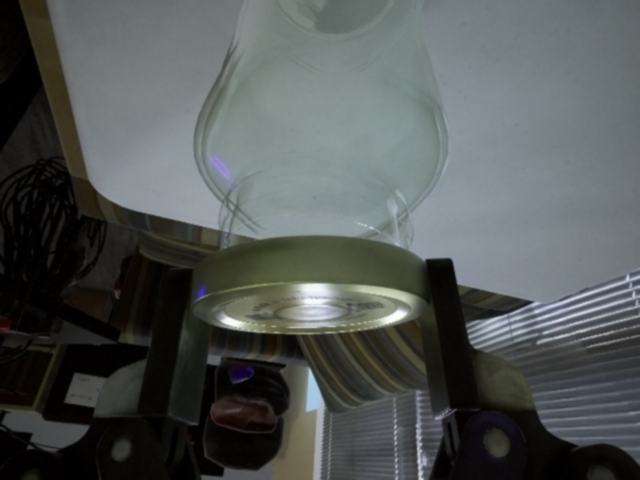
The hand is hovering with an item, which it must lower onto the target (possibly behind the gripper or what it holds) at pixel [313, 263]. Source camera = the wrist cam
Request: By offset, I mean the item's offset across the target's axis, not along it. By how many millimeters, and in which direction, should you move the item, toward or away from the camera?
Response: 2.6 mm away from the camera
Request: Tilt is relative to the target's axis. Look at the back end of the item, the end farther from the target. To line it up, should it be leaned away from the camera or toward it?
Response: Toward it
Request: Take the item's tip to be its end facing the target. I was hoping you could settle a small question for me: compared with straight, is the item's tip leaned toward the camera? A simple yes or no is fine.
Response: Yes
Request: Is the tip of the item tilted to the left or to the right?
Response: The tip is tilted to the left.
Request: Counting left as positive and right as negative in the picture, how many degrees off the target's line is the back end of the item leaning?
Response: -5.1°
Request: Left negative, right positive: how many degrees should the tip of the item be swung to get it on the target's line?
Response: 5.1°
